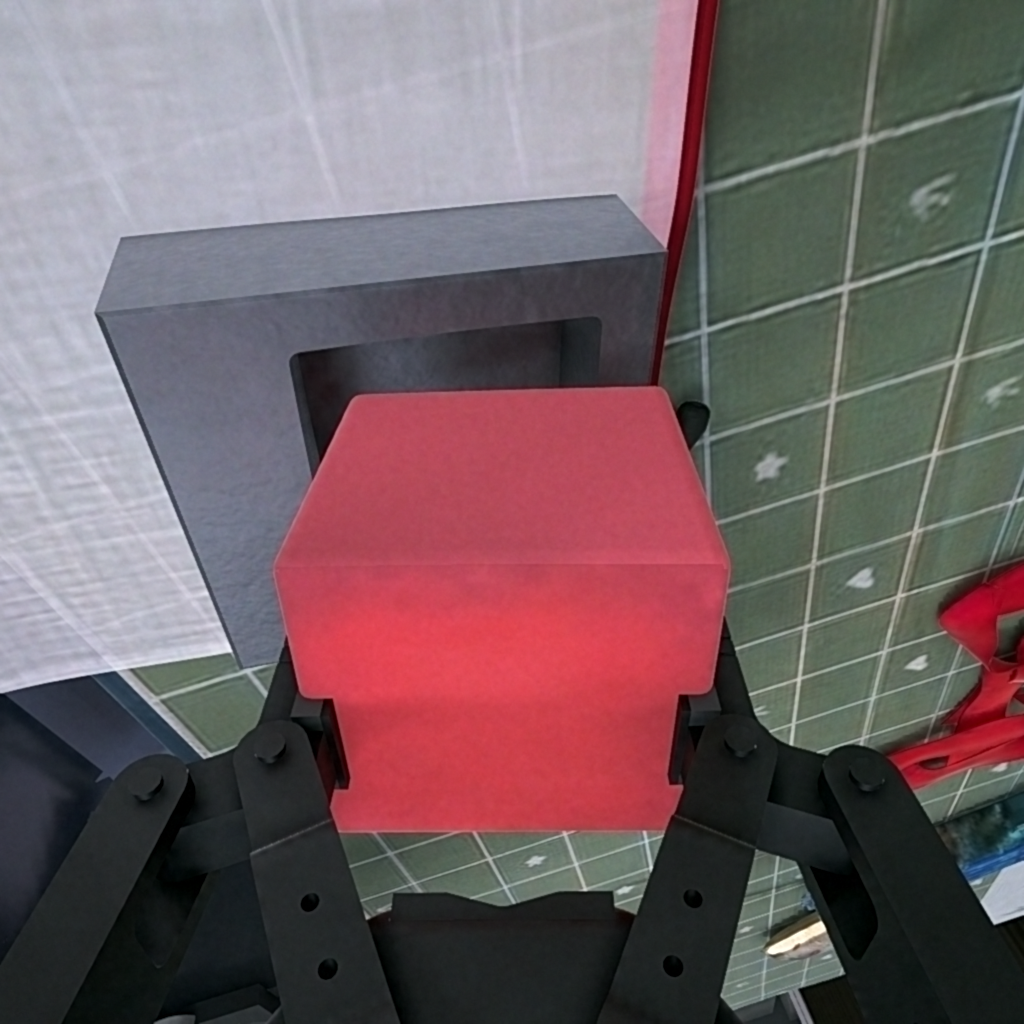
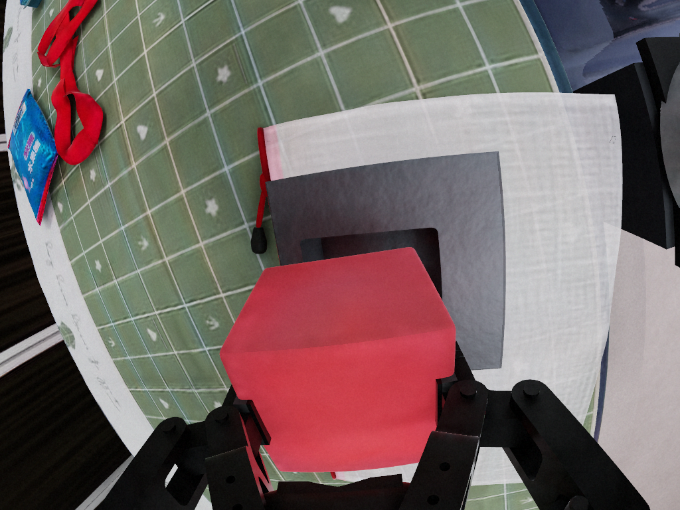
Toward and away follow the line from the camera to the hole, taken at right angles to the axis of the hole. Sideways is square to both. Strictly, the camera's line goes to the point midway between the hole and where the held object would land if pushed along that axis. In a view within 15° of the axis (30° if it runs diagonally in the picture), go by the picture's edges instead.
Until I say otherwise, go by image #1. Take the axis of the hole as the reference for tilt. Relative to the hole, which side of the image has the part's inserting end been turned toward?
Right
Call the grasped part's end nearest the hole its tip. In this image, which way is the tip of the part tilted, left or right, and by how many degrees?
Right, 11 degrees
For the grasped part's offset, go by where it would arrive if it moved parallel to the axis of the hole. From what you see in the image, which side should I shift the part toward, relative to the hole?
The left
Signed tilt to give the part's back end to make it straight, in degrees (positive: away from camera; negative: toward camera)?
+11°
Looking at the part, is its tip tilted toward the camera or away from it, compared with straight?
away
